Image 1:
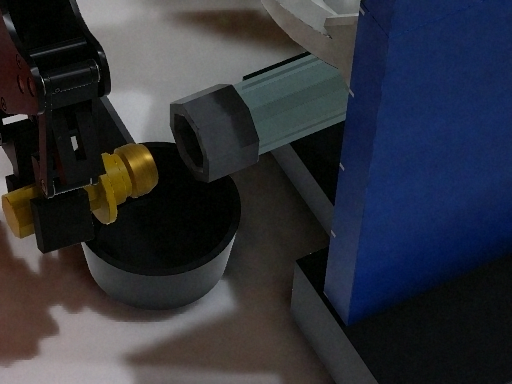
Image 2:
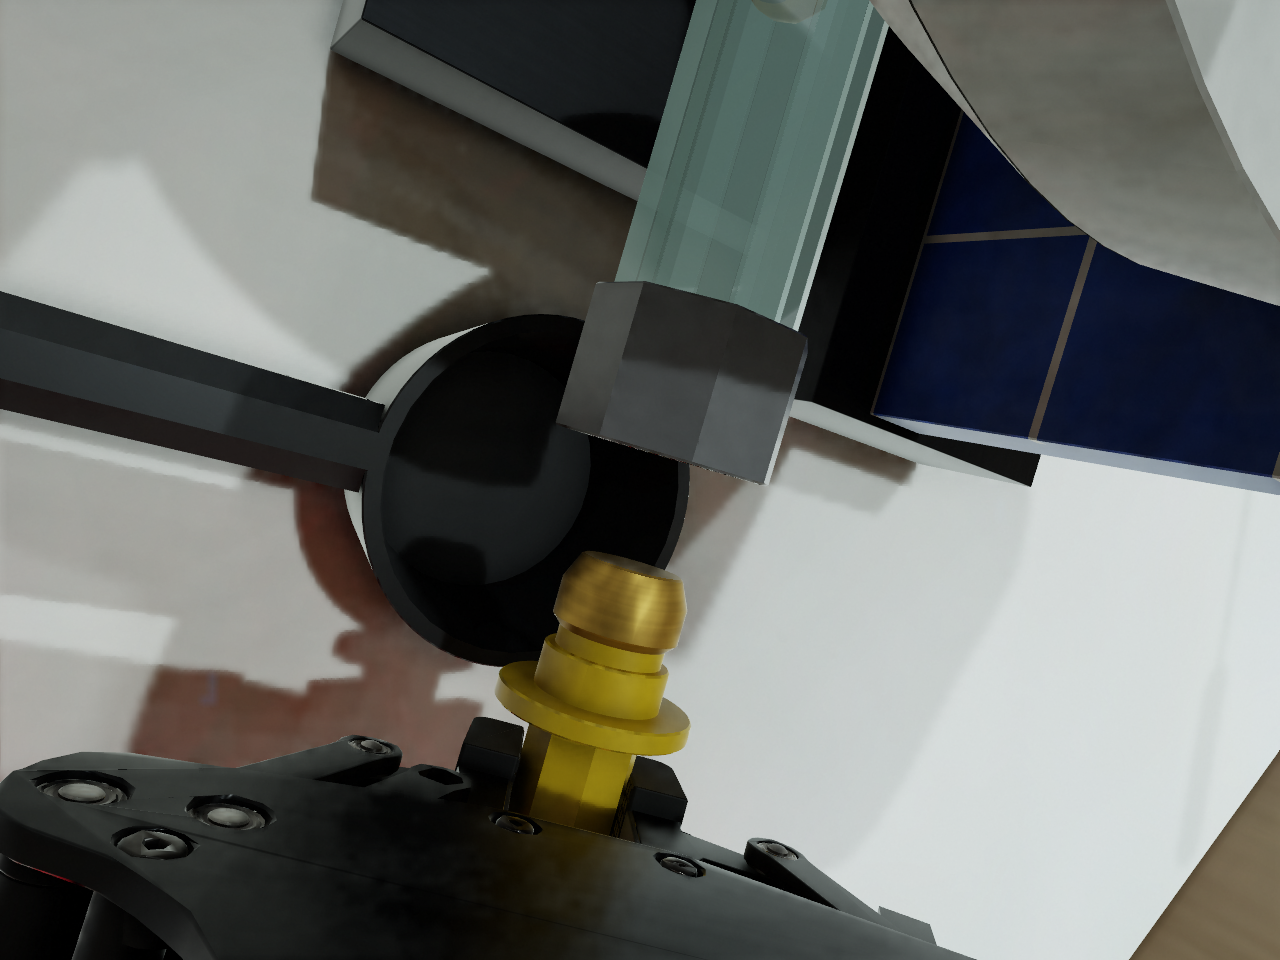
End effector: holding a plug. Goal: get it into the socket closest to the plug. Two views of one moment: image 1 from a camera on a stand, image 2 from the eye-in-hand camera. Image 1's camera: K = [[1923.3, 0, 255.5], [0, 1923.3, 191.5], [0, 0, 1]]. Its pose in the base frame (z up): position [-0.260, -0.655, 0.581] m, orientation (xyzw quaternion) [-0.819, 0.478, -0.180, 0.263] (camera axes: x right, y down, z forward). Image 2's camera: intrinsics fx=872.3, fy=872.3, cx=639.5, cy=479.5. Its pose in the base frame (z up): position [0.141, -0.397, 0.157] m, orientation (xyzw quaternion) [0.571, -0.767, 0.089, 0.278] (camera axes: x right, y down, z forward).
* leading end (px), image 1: (149, 164)
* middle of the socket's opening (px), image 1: (188, 143)
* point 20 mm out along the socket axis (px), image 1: (136, 163)
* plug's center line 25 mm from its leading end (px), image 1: (83, 189)
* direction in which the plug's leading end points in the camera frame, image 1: [0.87, -0.35, 0.34]
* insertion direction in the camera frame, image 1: [0.87, -0.36, 0.32]
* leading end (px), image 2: (632, 565)
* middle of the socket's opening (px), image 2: (663, 456)
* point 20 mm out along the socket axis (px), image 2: (623, 594)
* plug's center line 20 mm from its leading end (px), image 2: (594, 701)
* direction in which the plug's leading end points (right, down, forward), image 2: [0.27, -0.96, -0.01]
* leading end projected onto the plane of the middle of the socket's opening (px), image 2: (664, 456)
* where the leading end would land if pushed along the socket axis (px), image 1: (190, 147)
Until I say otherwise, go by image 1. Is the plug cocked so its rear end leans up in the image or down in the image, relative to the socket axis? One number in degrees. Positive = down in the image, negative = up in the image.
-1
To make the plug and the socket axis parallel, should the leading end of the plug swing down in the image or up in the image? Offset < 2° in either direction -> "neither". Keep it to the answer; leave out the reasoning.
neither
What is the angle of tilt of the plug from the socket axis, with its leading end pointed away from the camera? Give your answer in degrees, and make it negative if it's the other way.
+1
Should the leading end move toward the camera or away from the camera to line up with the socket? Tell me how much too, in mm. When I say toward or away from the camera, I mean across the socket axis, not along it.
0 mm
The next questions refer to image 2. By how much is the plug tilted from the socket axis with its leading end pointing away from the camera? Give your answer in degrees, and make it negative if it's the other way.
+1
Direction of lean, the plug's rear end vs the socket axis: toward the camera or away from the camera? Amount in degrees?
1° toward
